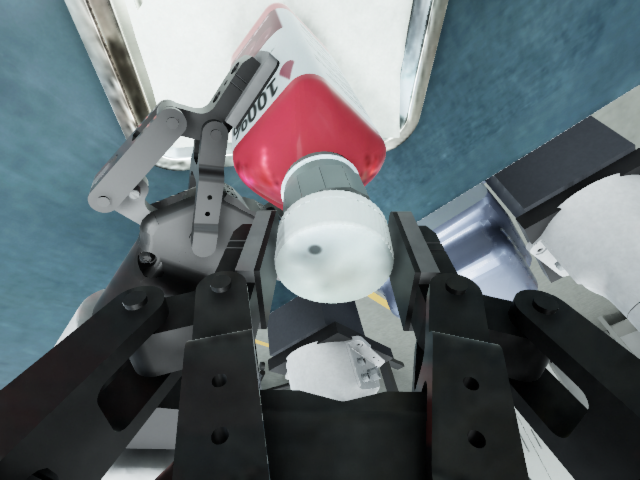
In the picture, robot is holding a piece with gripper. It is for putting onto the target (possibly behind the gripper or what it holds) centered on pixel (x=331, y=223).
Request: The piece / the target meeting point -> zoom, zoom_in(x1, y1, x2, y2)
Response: zoom_in(230, 130, 410, 310)
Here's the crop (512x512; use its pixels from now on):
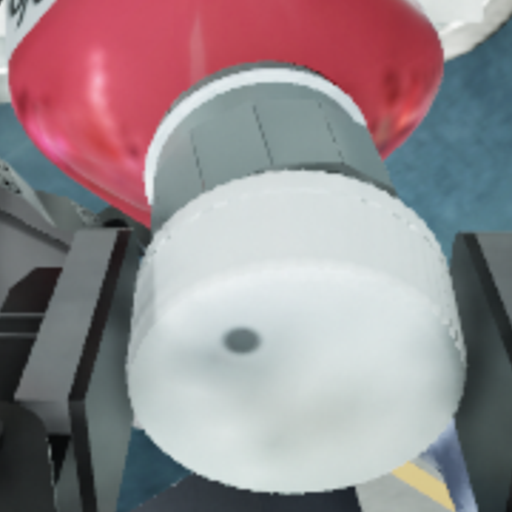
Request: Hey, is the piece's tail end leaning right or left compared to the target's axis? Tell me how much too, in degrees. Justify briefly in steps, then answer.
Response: Leading end at (291, 296)
10 mm back along its center line: (294, 350)
If it were straight, that would be at (308, 352)
The difference has a component of 12.5 px left
At about 8.01 px/mm, that's 12.5 / 8.01 = 1.6 mm
Its tail end leans asin(1.6 / 10) = 9° that way, so its leading end points right
So: 9° left
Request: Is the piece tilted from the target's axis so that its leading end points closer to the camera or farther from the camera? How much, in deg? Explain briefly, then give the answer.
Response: Leading end at (291, 296)
10 mm back along its center line: (294, 350)
If it were straight, that would be at (308, 352)
The difference has a component of 5.2 px closer to the camera
At about 5.07 px/mm, that's 5.2 / 5.07 = 1.0 mm
Its tail end leans asin(1.0 / 10) = 6° that way, so its leading end points farther from the camera
So: 6° farther
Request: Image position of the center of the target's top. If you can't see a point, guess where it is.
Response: (288, 265)
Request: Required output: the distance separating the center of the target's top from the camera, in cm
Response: 13.2 cm
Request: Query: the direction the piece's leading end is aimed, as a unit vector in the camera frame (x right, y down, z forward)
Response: [0.00, -0.68, 0.73]
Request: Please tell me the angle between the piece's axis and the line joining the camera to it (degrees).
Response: 42
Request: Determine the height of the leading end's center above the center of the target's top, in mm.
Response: 6.0
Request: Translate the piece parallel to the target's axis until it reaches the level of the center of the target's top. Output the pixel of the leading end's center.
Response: (283, 265)
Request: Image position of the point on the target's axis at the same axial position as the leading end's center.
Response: (297, 296)
